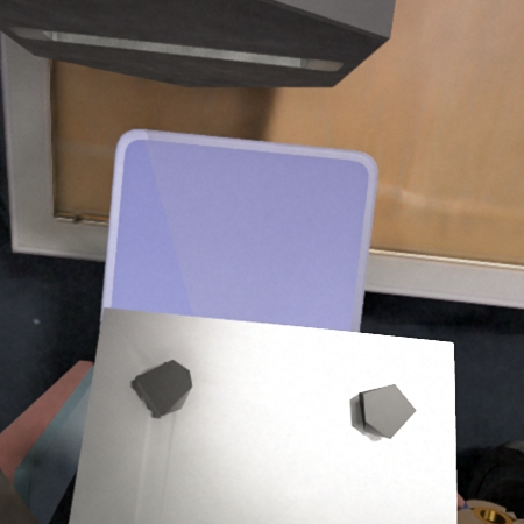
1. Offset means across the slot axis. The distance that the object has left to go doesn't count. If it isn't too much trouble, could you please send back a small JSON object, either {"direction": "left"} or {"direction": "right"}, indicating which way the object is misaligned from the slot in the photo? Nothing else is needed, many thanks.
{"direction": "right"}
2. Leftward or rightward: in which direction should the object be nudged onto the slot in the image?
Leftward
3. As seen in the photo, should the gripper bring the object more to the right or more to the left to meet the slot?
It should bring it more to the left.
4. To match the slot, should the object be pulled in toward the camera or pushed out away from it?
Pushed out
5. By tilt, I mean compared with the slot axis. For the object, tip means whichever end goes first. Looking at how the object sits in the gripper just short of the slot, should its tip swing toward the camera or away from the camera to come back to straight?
Its tip should swing 3° toward the camera.
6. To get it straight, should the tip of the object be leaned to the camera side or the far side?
Lean it 3° to the camera side.
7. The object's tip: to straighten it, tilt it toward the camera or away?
Toward, by 3°.
